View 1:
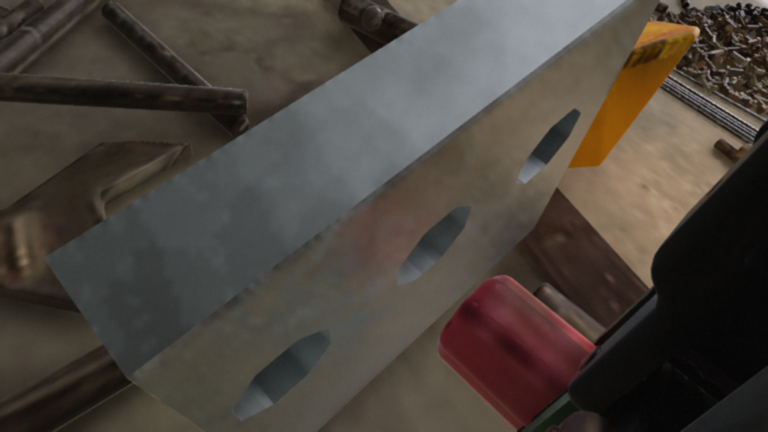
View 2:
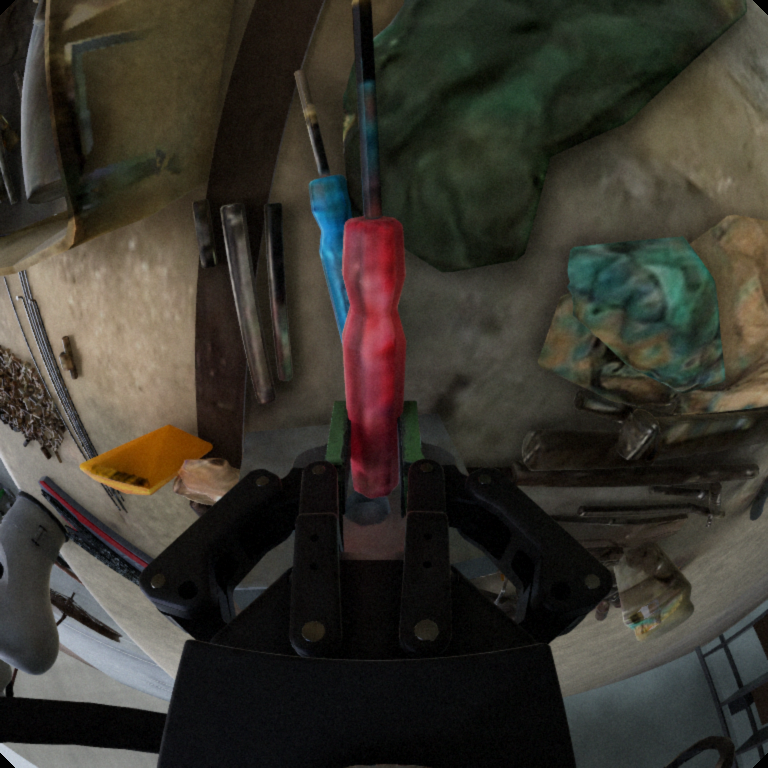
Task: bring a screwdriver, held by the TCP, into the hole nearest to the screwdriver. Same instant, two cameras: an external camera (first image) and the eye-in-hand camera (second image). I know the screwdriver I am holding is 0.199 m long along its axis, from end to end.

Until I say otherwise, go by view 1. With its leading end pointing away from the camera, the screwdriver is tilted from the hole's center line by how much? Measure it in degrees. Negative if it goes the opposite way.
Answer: 2
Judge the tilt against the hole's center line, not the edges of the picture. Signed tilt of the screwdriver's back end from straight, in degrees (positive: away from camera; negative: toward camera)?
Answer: -2°
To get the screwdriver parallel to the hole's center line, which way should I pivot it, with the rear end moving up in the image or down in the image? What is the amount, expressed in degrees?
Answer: 2 deg down
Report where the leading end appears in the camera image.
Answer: (465, 309)
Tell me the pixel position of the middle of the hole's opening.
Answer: (434, 246)
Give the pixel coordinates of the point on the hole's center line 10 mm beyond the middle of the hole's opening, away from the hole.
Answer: (465, 274)
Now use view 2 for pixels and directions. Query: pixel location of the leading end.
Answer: (375, 482)
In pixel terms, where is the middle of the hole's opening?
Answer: (366, 507)
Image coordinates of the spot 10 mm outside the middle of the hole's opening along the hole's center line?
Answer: (366, 494)
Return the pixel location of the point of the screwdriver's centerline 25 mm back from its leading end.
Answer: (374, 447)
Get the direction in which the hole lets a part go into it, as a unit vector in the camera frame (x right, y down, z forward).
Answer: [-0.01, 0.85, 0.53]
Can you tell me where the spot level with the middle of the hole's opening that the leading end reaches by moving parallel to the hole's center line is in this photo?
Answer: (375, 501)
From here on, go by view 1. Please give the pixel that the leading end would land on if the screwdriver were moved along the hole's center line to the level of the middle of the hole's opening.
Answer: (417, 264)
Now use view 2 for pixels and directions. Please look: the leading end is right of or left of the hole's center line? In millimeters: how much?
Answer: 4.7 mm right
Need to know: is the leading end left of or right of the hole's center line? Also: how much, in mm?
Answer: 4.7 mm right
